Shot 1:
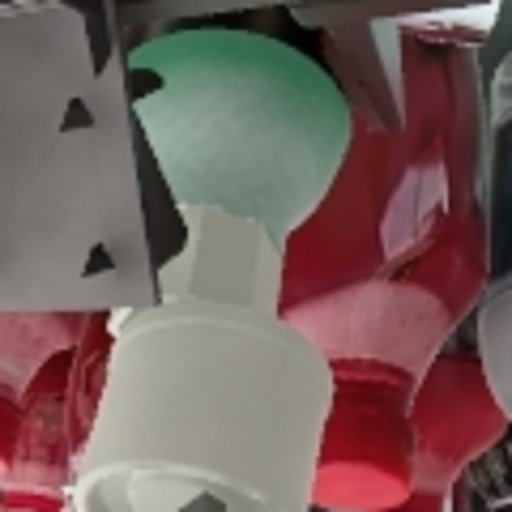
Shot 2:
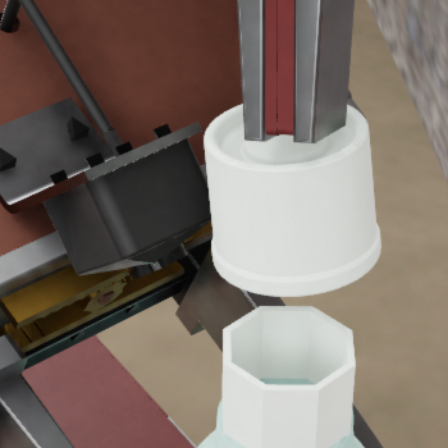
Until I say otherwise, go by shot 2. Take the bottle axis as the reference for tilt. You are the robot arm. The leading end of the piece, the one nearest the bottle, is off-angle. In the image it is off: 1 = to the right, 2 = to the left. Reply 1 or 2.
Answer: 1
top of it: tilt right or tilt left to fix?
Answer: right
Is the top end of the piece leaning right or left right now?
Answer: Left
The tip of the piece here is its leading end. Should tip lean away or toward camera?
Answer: away
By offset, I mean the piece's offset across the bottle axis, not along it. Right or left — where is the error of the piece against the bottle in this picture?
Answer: Right
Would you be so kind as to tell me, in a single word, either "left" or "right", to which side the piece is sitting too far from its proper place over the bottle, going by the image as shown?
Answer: right
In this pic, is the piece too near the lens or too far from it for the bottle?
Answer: Too far
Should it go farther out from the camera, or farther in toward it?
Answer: Farther in toward the camera, 13.2 mm.
